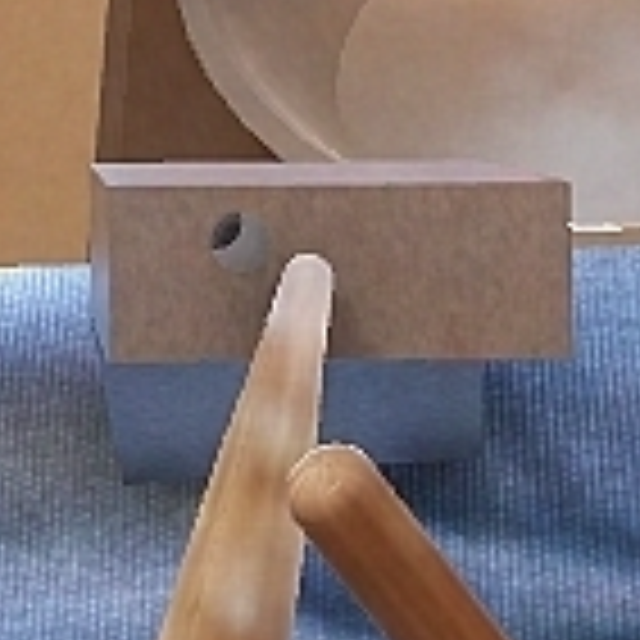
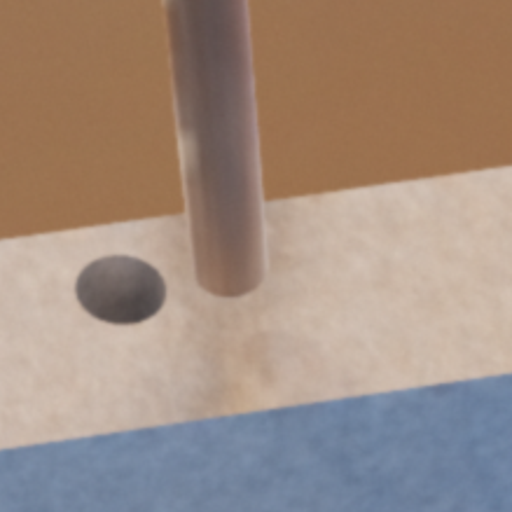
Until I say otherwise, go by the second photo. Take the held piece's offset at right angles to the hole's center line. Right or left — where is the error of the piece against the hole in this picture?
Right

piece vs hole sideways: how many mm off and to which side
8.1 mm, right

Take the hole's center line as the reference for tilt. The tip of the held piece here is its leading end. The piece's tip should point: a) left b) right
a

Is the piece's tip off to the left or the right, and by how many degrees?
The right, 7°

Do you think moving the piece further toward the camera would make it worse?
Yes

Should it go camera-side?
No.

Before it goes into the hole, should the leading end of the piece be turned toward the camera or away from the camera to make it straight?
toward

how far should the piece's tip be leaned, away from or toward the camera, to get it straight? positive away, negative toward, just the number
-7°
